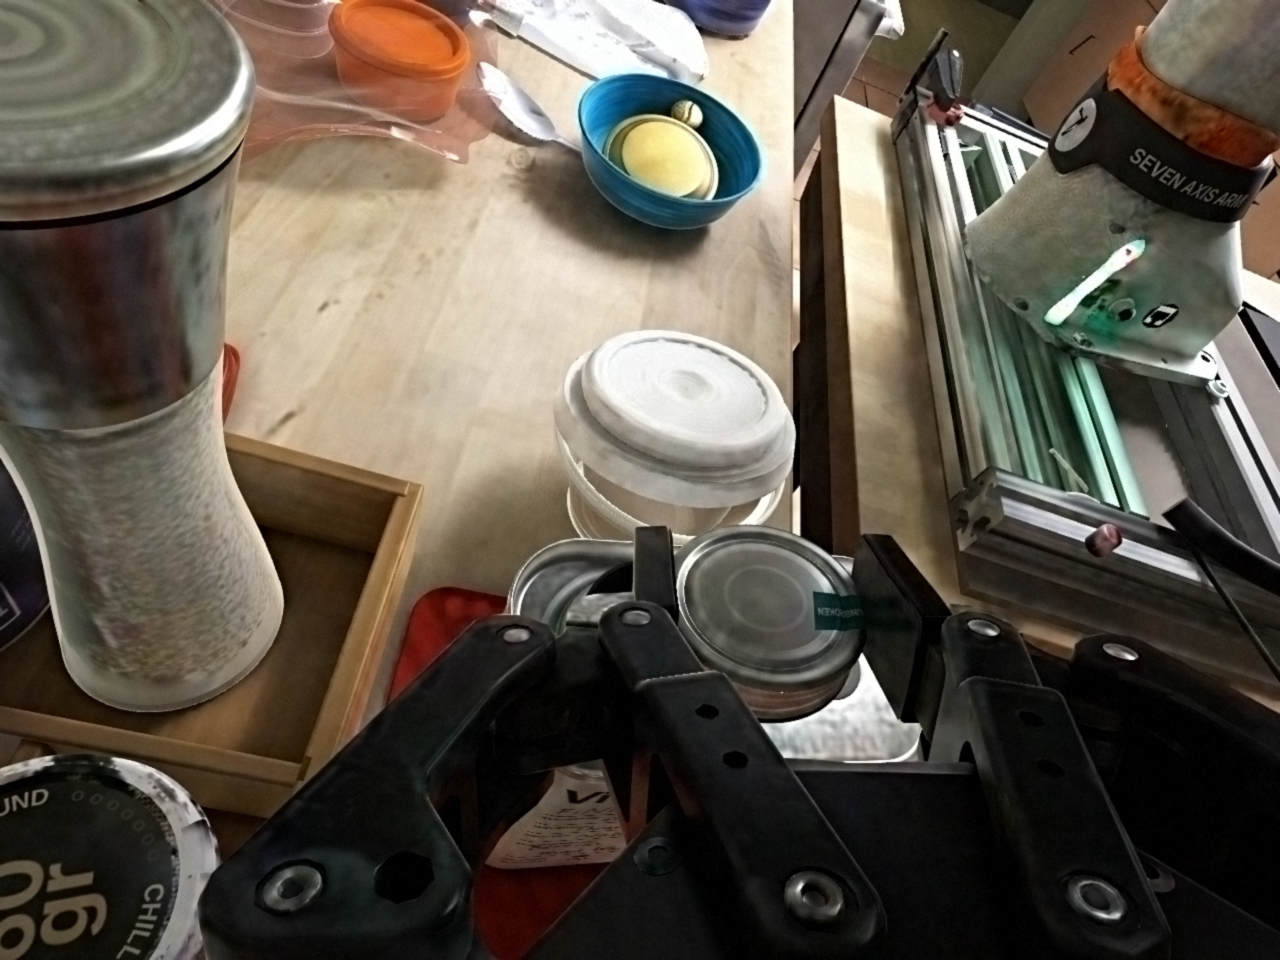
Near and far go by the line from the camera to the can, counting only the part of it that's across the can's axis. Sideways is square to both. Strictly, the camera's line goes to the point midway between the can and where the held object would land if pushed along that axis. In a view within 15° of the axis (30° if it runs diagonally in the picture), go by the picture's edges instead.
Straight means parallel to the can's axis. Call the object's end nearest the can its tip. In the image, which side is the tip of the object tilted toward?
Right
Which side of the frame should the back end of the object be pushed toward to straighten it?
Right
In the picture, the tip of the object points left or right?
right
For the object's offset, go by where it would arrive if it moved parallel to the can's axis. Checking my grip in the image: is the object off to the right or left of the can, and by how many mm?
Right, 16 mm
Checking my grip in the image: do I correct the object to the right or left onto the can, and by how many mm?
Left, 16 mm
